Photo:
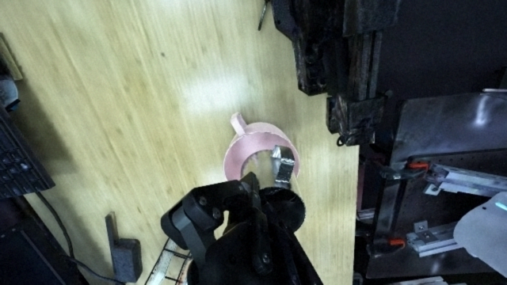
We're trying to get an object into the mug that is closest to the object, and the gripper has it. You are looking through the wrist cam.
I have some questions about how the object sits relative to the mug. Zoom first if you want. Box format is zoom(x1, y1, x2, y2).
zoom(210, 60, 380, 230)
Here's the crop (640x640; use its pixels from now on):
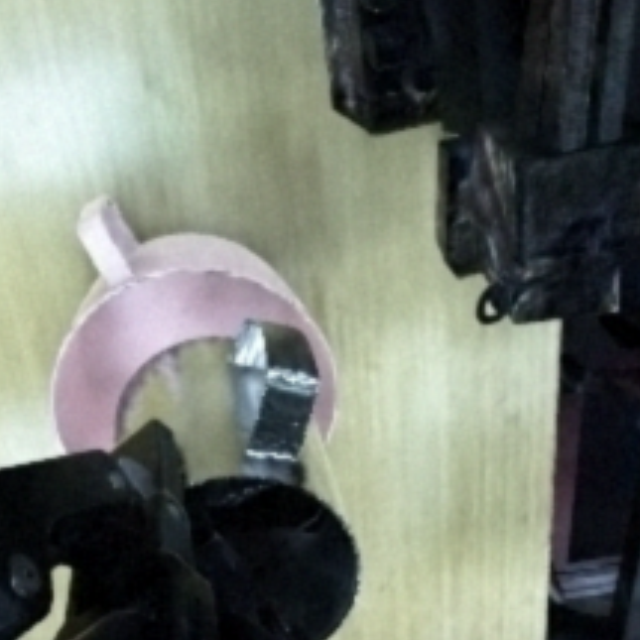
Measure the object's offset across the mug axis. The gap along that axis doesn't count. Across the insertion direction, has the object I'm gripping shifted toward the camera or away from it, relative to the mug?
It has shifted toward the camera.
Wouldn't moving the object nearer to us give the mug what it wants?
No
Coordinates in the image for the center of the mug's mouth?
(194,406)
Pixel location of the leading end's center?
(212,424)
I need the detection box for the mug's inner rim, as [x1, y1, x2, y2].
[53, 271, 333, 521]
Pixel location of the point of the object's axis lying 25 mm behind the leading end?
(218,460)
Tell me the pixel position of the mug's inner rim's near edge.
(176,272)
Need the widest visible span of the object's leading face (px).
193
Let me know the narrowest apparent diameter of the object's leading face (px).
169
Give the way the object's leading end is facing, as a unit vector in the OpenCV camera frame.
[-0.01, -0.34, 0.94]
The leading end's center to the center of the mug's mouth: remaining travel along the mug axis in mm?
Can't tell exactly from this far: probably 11 to 41 mm. A closer look would settle it.
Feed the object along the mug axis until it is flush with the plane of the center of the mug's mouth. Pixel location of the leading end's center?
(207,389)
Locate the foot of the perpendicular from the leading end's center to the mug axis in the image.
(197,442)
